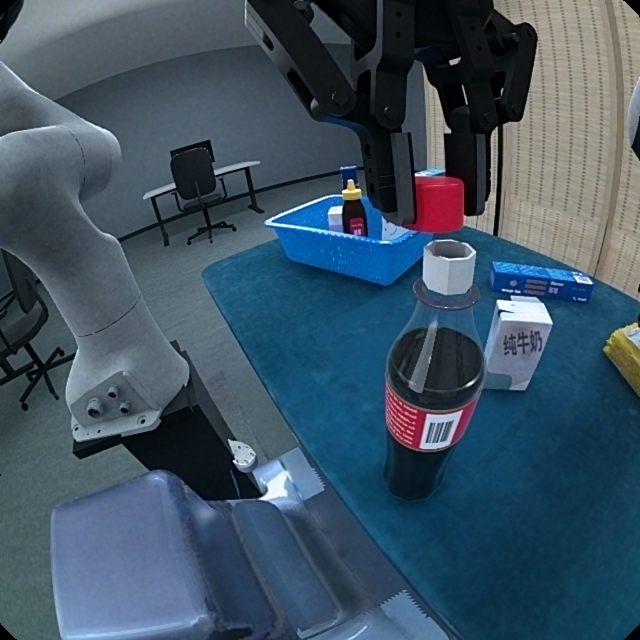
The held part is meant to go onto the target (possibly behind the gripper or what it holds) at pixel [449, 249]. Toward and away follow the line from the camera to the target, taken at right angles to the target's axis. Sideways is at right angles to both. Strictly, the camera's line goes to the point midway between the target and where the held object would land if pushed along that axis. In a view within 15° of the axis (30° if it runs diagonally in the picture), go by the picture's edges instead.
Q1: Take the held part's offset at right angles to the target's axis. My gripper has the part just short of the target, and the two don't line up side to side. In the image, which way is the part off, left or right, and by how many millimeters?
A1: Left, 9 mm
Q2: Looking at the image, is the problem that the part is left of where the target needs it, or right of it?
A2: It's left of it.
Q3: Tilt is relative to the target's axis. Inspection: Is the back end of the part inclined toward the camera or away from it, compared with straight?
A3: The back end is inclined 2° away from the camera.
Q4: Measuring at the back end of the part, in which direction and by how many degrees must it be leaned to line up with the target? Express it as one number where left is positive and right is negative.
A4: -2°
